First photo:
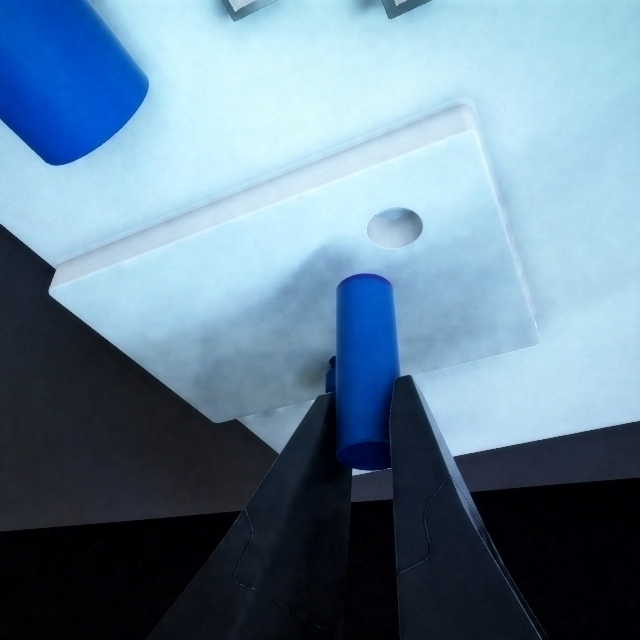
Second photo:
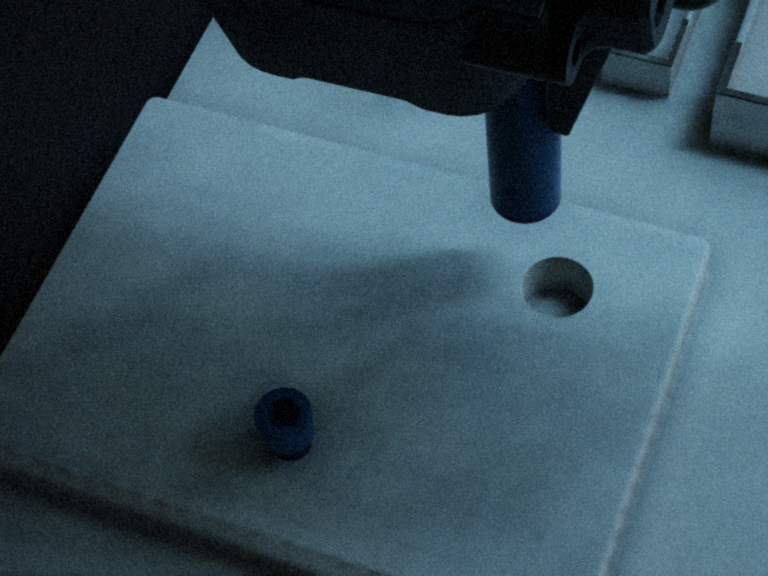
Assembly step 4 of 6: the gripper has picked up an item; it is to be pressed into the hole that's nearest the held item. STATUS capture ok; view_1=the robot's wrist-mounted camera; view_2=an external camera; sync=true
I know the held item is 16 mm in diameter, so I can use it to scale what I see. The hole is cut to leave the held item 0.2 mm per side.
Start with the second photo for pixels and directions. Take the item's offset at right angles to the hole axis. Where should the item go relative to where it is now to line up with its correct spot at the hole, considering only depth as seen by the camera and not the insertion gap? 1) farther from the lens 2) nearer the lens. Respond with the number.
2
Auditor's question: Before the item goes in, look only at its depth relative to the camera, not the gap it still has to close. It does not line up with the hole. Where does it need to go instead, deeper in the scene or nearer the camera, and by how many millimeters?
Nearer the camera, 7.7 mm
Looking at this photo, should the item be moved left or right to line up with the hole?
It should be moved right.
